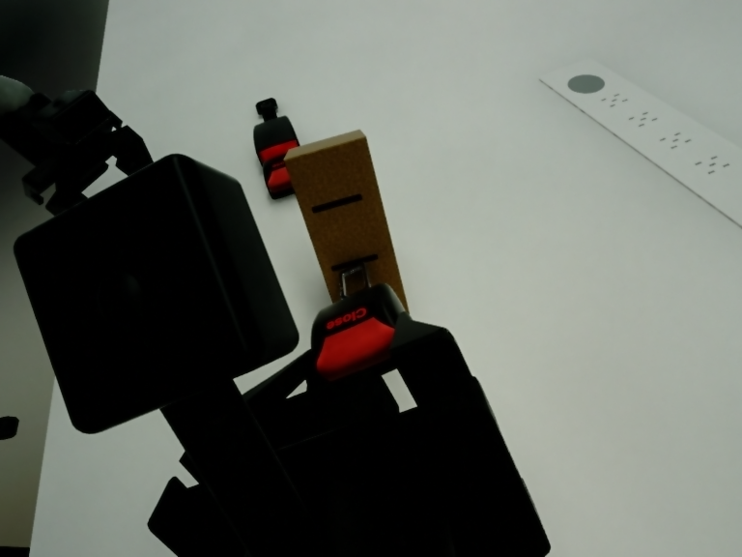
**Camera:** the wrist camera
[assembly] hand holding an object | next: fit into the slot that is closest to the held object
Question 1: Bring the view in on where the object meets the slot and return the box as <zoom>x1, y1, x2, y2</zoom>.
<zoom>260, 220, 440, 400</zoom>
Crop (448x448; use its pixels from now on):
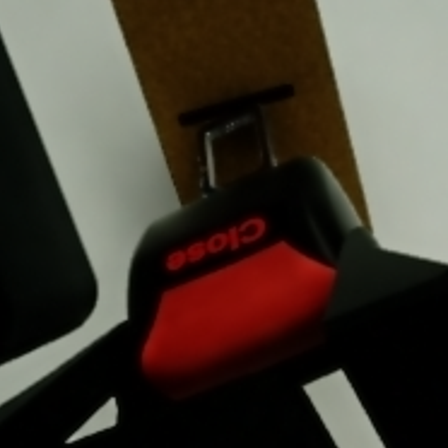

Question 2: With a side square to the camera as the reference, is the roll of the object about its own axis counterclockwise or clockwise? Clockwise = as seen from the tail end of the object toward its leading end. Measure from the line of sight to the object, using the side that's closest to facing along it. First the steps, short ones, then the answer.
Across its leading end, its midline runs from (200, 130) to (260, 102)
Square to the camera, that would run from (197, 121) to (263, 111)
So it's rolled about 20° counterclockwise
Answer: counterclockwise

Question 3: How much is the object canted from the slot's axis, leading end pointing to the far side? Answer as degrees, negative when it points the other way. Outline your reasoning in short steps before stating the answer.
If it were straight, the object would be seen about 24° from end-on
It's seen about 34° from end-on
Its tail end leans 34 - 24 = 10° to the far side, so its leading end points to the near side
Answer: -10

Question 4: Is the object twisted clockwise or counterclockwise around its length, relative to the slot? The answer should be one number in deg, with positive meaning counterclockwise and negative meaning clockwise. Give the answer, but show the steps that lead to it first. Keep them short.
Across its leading end, its midline runs from (200, 130) to (260, 102)
Matched to the slot, that would run from (198, 124) to (262, 108)
So it's rolled about 12° counterclockwise
Answer: 12

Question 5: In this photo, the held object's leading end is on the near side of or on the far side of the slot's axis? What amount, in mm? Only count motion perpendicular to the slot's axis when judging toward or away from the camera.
far side, 1.8 mm

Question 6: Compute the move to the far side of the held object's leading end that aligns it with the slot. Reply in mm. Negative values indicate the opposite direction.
-1.8

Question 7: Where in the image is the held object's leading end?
(230, 116)

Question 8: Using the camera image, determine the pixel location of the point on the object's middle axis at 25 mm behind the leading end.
(238, 173)

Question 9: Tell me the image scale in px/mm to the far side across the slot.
3.4

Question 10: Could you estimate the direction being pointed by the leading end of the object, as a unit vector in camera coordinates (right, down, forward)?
[-0.12, -0.58, 0.80]

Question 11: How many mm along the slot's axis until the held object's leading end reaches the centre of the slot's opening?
2.6 mm

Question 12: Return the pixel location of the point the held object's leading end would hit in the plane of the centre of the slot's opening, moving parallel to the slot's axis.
(229, 112)
